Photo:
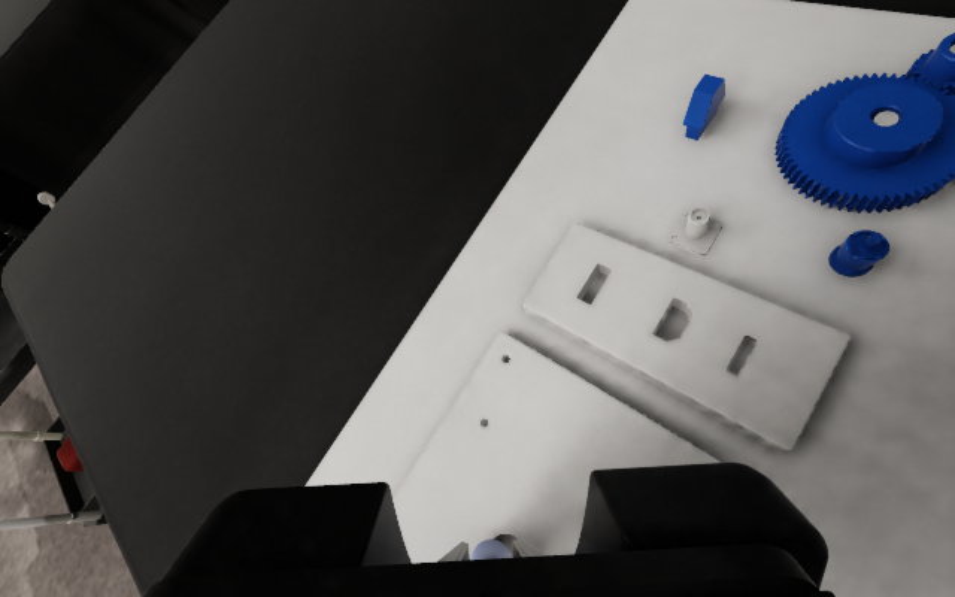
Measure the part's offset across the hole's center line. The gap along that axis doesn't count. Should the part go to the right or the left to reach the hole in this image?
The right

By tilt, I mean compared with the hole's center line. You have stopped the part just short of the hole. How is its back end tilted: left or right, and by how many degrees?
Right, 18.3°
